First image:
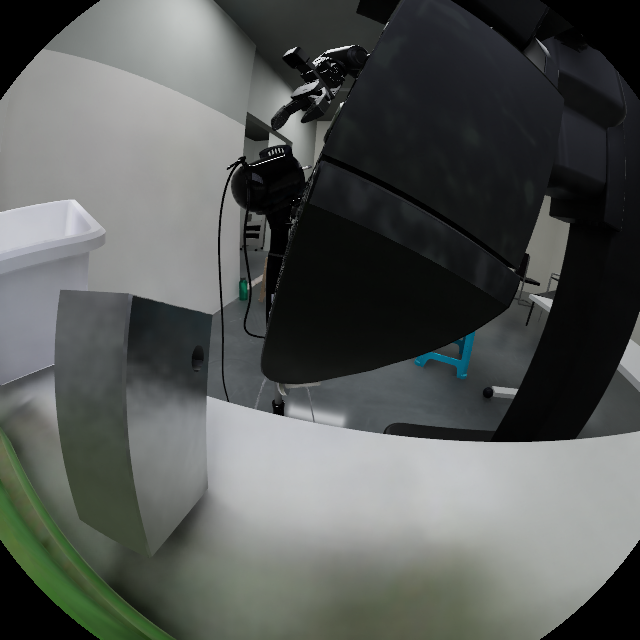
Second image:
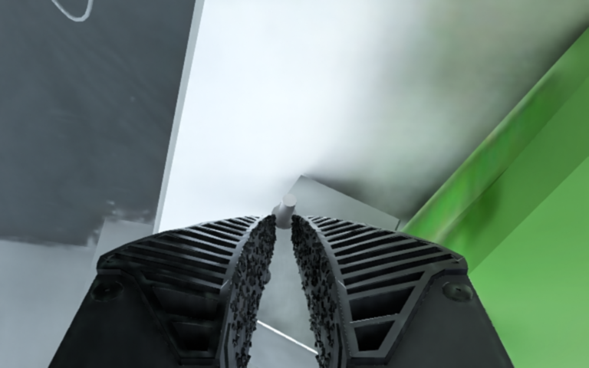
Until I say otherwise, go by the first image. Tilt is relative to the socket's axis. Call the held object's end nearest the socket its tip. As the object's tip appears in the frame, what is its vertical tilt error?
Tip tilted down
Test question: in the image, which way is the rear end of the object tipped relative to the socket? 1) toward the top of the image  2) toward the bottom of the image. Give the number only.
1
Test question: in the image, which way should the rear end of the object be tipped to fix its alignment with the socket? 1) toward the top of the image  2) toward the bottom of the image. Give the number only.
2
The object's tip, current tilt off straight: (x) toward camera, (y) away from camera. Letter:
y
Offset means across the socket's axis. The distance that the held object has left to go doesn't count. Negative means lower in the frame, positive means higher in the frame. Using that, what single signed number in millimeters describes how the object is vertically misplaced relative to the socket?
-3.6 mm
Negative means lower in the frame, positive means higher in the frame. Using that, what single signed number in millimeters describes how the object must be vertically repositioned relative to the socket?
+3.6 mm
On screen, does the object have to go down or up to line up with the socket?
Up
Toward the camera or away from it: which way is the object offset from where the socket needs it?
Toward
